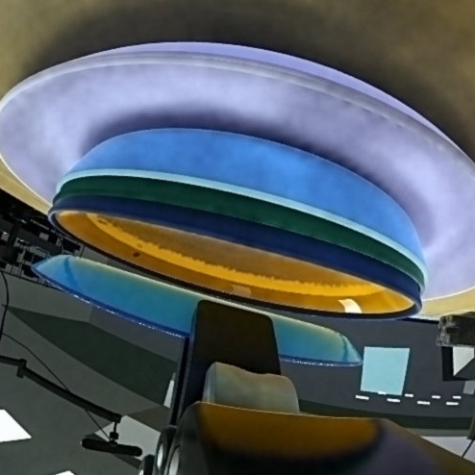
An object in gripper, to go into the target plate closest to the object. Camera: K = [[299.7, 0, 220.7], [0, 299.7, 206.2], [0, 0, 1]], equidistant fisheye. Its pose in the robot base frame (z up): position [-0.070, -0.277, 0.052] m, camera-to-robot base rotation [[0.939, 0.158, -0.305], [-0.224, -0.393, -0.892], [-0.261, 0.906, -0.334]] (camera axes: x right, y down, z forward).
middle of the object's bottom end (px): (202, 300)
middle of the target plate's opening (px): (229, 284)
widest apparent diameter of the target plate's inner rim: 375 px
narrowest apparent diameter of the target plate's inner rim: 52 px
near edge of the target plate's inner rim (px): (254, 248)
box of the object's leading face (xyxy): [69, 252, 339, 331]
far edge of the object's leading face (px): (204, 304)
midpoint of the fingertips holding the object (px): (224, 323)
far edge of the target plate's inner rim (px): (222, 293)
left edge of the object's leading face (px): (82, 259)
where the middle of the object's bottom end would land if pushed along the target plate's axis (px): (207, 281)
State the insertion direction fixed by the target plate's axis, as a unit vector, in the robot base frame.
[0.00, 0.00, -1.00]
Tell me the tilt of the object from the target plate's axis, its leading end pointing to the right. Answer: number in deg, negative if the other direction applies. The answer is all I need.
0
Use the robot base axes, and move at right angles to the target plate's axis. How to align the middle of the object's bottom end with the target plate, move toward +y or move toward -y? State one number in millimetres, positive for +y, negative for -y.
+10
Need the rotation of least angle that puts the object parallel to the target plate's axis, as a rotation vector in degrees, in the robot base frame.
[1, 0, 0]
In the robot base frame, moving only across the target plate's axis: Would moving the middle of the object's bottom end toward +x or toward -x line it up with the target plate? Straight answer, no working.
+x
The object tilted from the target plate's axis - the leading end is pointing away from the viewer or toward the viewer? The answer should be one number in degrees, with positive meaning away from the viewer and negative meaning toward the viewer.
+1
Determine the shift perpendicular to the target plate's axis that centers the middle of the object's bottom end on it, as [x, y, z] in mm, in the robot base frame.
[14.5, 10.4, 0.0]
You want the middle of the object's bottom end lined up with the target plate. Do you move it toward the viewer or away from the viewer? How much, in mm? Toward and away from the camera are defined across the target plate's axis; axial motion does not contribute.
Unclear from this view: probably between 16 mm toward and 4 mm away. A closer look or another angle would help.
